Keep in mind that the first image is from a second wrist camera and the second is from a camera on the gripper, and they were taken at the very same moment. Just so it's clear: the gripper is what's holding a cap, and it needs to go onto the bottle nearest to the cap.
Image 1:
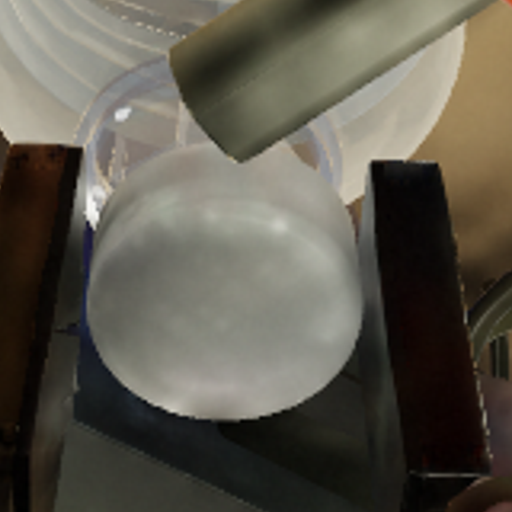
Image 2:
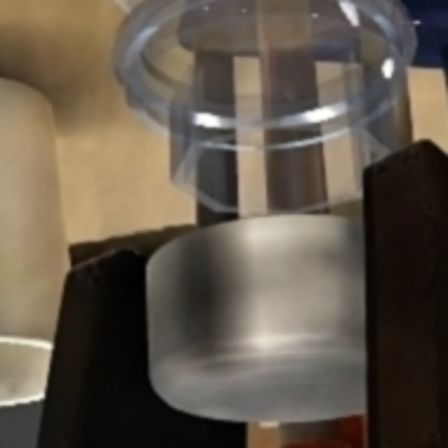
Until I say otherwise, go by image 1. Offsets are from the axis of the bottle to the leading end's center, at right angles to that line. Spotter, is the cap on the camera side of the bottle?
Yes
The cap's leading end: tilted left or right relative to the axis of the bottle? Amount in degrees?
Left, 1 degree
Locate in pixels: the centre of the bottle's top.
(199, 224)
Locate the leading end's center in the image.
(224, 252)
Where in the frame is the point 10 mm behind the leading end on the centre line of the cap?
(223, 318)
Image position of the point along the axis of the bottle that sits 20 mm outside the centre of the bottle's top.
(189, 354)
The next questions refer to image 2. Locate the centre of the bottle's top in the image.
(286, 171)
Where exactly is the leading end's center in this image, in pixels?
(286, 268)
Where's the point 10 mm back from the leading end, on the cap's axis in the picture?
(292, 374)
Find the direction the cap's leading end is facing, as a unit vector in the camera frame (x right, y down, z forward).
[-0.05, -0.86, 0.50]
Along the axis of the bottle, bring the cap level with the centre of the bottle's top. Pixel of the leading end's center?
(281, 189)
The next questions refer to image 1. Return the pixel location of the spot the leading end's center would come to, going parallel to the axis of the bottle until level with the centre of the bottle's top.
(227, 202)
